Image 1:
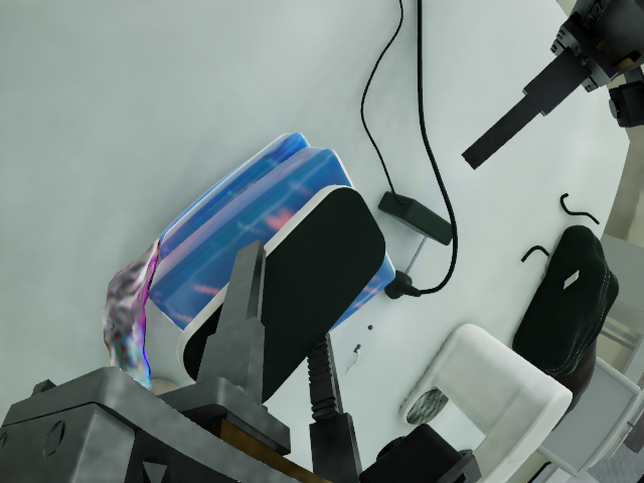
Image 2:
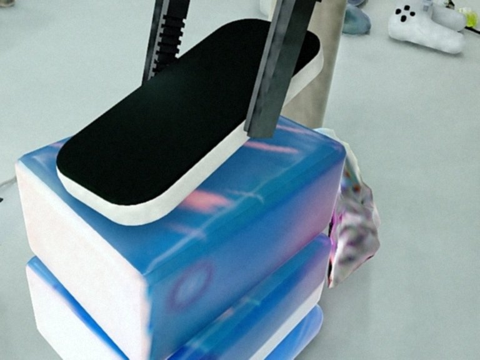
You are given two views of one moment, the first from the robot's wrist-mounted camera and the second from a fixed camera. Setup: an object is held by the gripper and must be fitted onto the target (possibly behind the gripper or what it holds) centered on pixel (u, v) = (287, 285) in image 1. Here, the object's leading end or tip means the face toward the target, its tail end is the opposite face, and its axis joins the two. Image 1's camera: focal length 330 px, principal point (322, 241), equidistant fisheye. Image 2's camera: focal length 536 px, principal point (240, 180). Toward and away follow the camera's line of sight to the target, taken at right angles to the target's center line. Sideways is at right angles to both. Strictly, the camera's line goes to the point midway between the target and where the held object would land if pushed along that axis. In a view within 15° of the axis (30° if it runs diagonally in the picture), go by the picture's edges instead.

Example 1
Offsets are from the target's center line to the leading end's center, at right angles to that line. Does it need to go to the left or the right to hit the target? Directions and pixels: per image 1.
right
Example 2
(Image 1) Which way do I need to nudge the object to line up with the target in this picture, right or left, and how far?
Right, 3 mm
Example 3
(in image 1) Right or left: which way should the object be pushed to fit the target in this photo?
It should be pushed to the right.
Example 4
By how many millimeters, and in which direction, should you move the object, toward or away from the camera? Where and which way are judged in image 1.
7 mm away from the camera
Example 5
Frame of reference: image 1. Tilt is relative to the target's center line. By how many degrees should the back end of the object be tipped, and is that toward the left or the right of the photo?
18°, toward the left.
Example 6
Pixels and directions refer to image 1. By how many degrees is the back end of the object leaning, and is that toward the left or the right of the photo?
18°, toward the right.
